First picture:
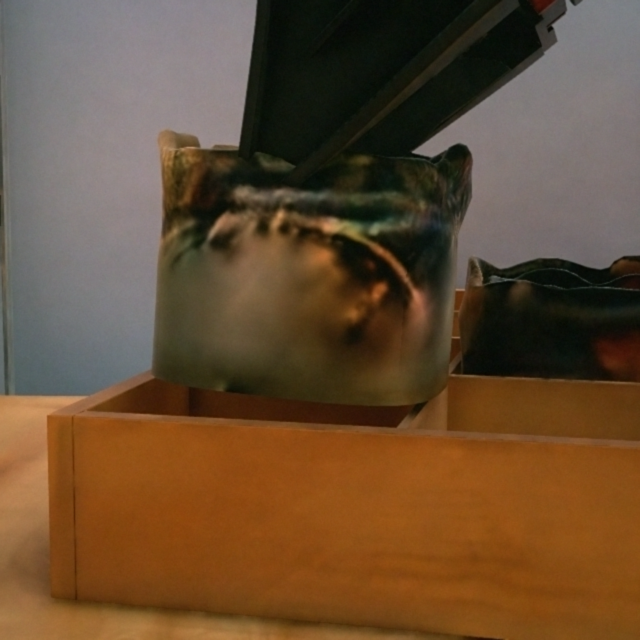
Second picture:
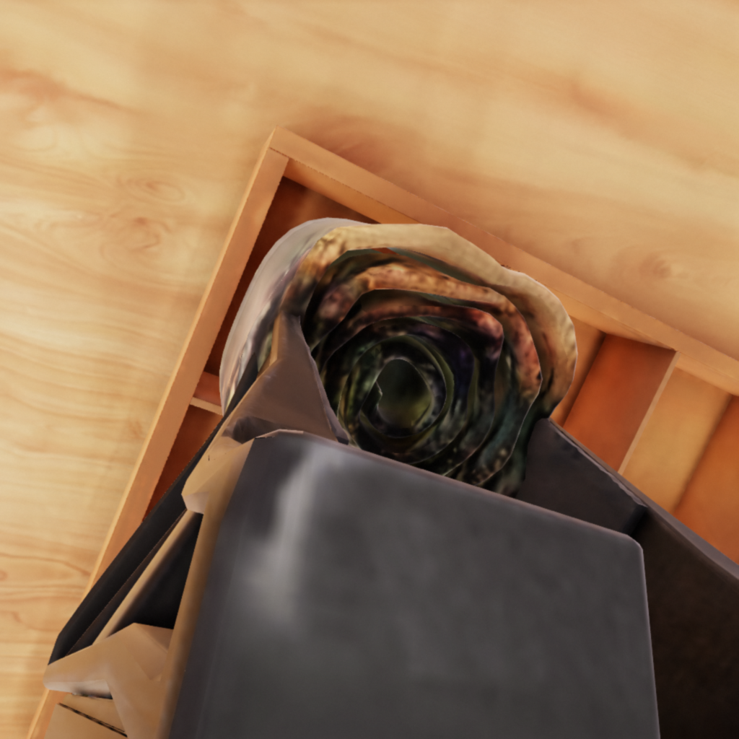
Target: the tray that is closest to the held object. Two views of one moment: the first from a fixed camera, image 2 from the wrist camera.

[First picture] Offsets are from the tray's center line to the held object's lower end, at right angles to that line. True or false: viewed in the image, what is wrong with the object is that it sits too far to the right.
True
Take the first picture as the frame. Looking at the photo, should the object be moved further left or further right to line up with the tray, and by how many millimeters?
Further left, 7.8 mm
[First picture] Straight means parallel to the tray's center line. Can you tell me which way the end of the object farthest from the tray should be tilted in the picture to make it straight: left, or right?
Left
